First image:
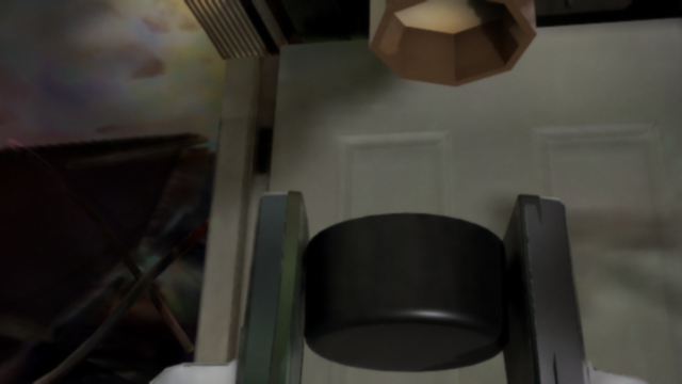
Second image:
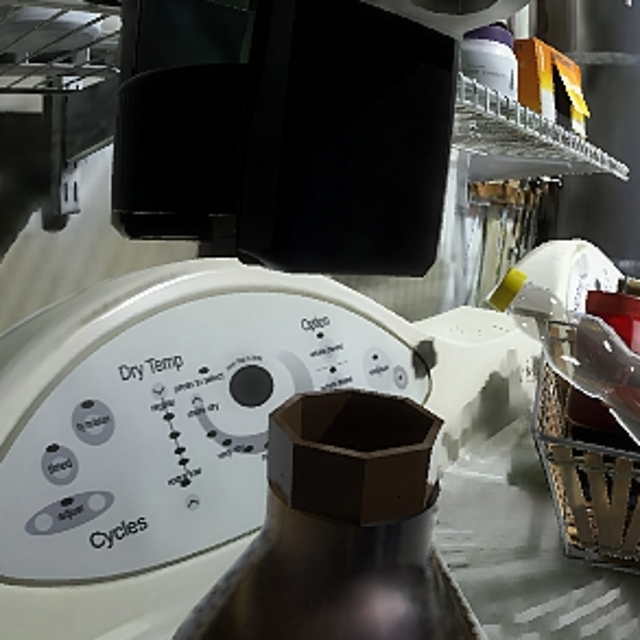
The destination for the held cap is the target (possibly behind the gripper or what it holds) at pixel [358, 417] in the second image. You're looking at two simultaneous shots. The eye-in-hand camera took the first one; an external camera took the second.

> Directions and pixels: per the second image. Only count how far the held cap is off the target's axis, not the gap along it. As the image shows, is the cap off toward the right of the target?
No
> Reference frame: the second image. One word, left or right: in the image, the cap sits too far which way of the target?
left
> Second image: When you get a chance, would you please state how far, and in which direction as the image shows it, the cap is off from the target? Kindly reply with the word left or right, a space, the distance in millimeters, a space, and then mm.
left 16.9 mm
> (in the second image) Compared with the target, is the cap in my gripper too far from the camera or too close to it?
It's too close to the camera.
